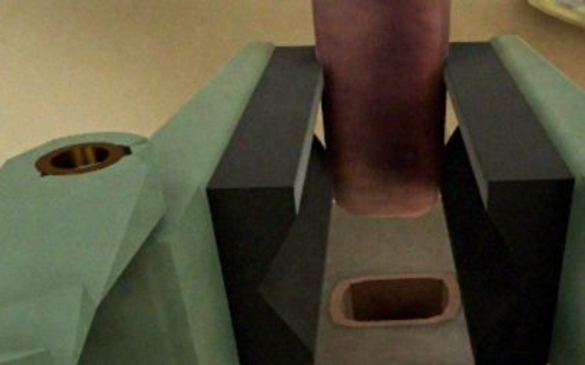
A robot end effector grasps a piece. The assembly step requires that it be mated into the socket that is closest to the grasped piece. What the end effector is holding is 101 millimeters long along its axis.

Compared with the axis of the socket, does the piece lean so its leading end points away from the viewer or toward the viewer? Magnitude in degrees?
0°
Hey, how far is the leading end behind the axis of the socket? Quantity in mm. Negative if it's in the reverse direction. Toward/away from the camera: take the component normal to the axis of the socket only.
-2.6
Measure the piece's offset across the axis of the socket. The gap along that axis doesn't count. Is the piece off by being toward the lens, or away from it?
Toward the lens, 2.6 mm.
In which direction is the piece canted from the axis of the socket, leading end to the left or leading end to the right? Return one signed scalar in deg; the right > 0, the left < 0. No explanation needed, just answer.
-1
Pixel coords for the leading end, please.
[389, 208]
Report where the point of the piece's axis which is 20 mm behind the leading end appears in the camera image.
[386, 100]
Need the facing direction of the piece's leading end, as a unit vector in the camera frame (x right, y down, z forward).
[0.02, 0.72, 0.70]
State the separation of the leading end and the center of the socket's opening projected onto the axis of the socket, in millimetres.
24.0
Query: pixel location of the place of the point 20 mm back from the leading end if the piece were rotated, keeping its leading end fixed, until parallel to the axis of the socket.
[384, 99]
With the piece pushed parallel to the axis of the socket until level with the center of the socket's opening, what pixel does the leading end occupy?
[394, 308]
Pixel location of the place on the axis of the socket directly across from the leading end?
[390, 199]
